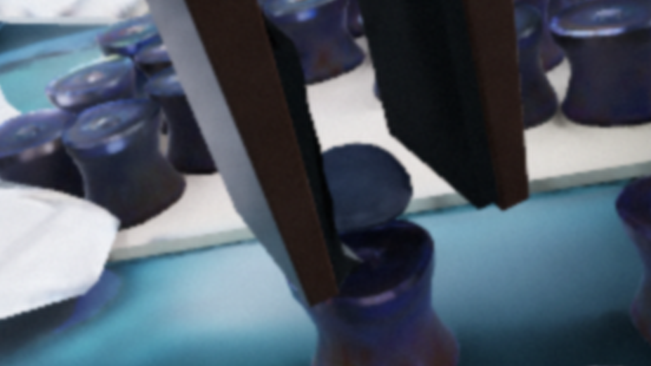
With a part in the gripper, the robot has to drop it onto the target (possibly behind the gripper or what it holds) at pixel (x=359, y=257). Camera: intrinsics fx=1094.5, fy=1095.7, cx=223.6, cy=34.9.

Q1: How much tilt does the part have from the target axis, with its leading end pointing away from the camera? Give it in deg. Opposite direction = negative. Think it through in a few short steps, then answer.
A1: Leading end at (347, 191)
10 mm back along its center line: (335, 138)
If it were straight, that would be at (332, 131)
The difference has a component of 5.9 px closer to the camera
At about 2.8 px/mm, that's 5.9 / 2.8 = 2.1 mm
Its top leans asin(2.1 / 10) = 12° that way, so its leading end points farther from the camera
Answer: 12
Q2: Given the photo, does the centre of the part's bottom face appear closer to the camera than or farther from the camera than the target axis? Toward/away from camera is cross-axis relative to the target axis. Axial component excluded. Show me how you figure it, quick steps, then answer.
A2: Leading end at (347, 191), target at (359, 257)
Gap along the axis ≈ 9.8 mm
Pushed straight on, it lands at (361, 247)
Its miss has a component of 9.3 px farther from the camera
Scale that way ≈ 3.39 px/mm
Offset = 9.3 / 3.39 = 2.7 mm
Answer: Farther
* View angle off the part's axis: 51 degrees
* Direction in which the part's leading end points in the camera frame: [0.22, 0.84, 0.50]
